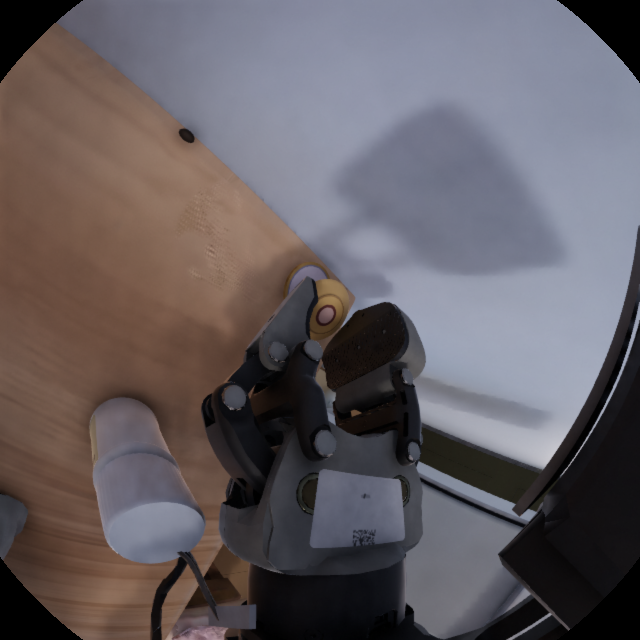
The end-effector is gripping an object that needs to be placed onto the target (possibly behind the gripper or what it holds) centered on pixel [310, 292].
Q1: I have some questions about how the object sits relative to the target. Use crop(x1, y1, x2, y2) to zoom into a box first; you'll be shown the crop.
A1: crop(210, 210, 360, 360)
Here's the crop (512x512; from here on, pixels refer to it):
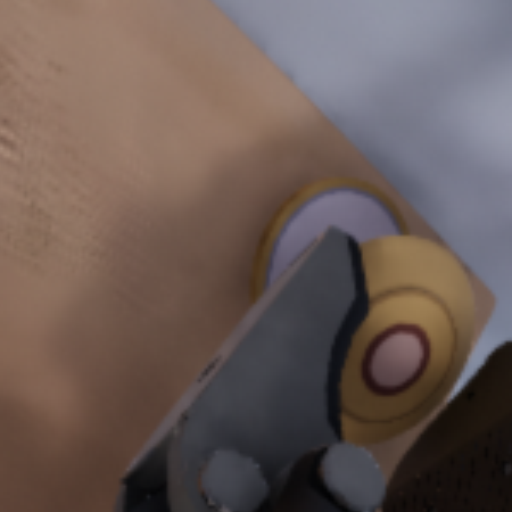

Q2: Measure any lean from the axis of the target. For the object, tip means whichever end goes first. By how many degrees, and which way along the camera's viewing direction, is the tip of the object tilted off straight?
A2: 8° away from the camera

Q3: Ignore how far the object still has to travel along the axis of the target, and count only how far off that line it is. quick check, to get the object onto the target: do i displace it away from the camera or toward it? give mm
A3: away from the camera, 6.6 mm

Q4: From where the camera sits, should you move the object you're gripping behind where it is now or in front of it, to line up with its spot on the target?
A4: Behind

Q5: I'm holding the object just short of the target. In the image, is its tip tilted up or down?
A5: Up

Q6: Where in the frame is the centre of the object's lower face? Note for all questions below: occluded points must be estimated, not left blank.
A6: [379, 345]

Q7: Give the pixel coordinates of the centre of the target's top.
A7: [341, 281]

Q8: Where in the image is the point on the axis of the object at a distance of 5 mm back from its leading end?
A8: [395, 358]

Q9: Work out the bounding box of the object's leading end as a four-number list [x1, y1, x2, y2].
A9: [272, 236, 474, 447]

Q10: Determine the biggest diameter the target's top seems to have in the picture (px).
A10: 208 px

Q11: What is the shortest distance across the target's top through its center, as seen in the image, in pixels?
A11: 154 px

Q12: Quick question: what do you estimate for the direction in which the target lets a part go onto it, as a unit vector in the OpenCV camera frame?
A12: [-0.68, -0.20, 0.70]

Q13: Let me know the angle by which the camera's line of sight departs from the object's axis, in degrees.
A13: 40 degrees

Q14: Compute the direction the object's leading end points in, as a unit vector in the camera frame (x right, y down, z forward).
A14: [-0.49, -0.44, 0.75]

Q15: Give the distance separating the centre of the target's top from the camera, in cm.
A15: 17.2 cm

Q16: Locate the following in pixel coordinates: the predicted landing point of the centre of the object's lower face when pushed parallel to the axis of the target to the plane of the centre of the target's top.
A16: [302, 325]
